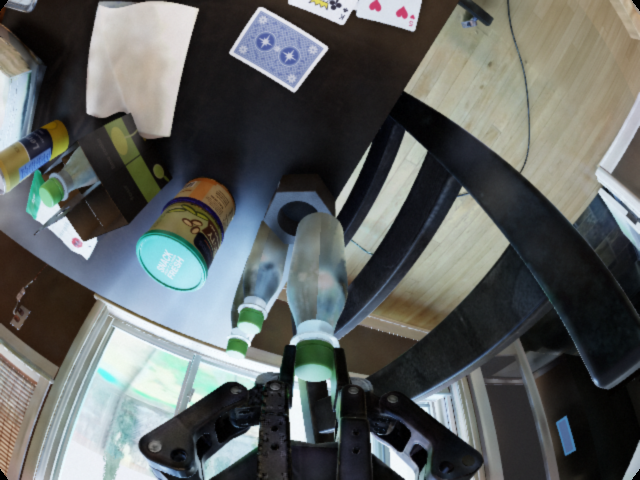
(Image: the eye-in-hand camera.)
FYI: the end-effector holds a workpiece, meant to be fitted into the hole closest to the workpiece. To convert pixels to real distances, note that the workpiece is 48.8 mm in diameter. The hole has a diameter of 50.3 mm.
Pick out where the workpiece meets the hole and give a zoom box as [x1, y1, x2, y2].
[200, 170, 480, 450]
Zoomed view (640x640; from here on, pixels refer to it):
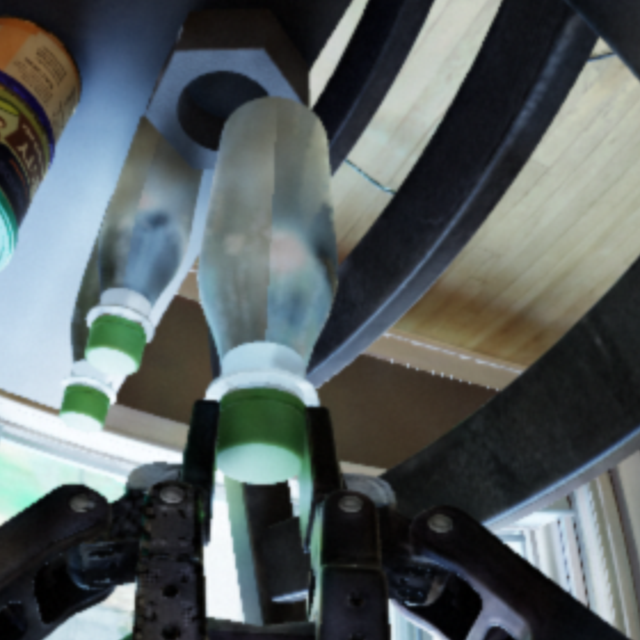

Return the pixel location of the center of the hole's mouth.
(225, 113)

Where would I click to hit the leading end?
(273, 144)

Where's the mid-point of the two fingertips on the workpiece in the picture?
(260, 430)

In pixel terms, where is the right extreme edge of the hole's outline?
(274, 119)

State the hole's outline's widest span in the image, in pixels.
99 px

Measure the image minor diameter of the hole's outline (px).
81 px

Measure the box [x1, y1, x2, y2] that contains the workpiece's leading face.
[221, 96, 326, 187]

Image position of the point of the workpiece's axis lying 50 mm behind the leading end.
(270, 209)

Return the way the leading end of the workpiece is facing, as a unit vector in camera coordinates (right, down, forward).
[0.02, -0.53, 0.85]

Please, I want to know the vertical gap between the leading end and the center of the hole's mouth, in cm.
3.2 cm

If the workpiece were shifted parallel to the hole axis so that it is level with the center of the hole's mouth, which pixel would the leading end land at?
(276, 106)

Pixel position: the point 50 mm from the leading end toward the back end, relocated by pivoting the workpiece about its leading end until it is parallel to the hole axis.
(269, 219)

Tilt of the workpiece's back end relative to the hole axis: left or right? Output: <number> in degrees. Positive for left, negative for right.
0

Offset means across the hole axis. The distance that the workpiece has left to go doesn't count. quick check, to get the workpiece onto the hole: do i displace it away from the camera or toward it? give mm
away from the camera, 8 mm

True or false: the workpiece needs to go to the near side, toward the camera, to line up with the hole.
False

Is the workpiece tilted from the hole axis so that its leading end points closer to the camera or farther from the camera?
Farther

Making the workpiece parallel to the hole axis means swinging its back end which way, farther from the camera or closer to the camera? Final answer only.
Farther

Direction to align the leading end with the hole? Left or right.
Left

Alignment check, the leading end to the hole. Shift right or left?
Left
